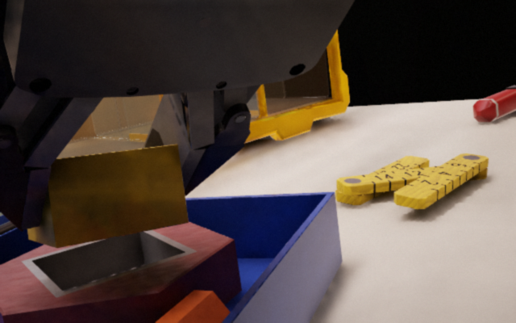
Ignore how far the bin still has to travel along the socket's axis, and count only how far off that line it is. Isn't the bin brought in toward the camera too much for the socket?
Yes
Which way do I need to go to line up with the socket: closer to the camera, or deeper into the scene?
Deeper into the scene.
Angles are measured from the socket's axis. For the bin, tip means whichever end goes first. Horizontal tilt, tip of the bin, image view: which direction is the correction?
Right
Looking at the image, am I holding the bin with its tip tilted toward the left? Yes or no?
Yes
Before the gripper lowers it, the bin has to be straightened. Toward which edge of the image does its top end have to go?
Left
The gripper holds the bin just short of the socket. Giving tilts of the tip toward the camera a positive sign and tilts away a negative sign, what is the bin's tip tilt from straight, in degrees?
+10°
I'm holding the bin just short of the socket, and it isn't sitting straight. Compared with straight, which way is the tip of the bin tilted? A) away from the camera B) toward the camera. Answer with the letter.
B
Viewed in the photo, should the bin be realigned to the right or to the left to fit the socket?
Left
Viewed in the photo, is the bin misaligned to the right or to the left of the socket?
Right
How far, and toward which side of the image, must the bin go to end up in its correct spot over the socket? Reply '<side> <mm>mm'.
left 1.6mm
